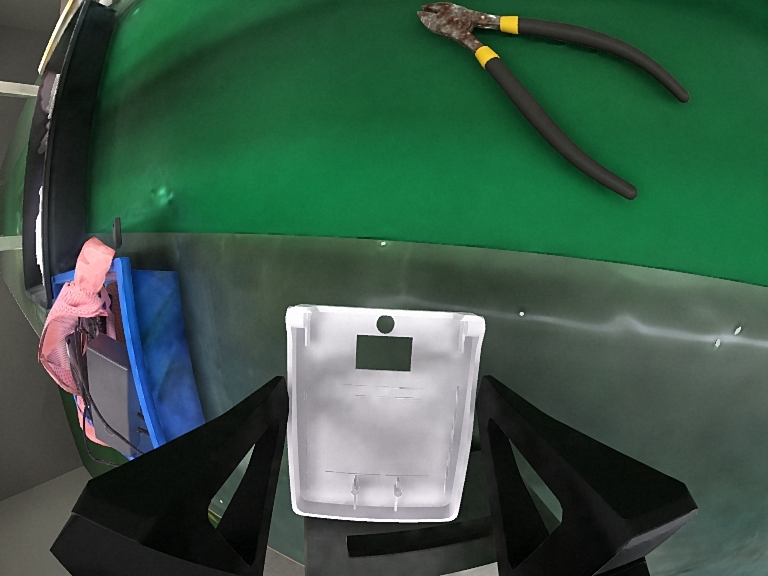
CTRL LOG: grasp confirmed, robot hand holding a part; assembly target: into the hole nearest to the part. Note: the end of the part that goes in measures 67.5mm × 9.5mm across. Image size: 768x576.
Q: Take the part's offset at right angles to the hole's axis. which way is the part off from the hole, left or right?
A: left

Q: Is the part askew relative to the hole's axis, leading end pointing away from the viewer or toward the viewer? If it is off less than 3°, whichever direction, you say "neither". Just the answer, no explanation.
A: Toward

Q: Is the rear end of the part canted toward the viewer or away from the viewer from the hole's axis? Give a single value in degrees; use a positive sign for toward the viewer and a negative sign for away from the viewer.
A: -6

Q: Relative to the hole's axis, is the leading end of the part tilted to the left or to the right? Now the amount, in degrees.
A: 1° right

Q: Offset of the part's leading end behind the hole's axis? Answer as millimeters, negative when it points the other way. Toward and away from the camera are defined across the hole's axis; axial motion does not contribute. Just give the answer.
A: 5

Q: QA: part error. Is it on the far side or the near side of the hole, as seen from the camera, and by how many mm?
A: Far side, 5 mm

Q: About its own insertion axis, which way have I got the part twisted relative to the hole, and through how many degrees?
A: Clockwise, through 10 degrees.
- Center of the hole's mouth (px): (432, 537)
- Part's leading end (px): (374, 514)
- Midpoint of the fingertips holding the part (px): (382, 392)
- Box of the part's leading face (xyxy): [294, 501, 454, 521]
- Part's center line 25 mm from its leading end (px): (377, 468)
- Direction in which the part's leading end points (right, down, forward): [-0.05, 1.00, 0.06]
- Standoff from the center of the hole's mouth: 5 mm
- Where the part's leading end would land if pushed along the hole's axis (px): (374, 522)
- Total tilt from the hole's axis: 6°
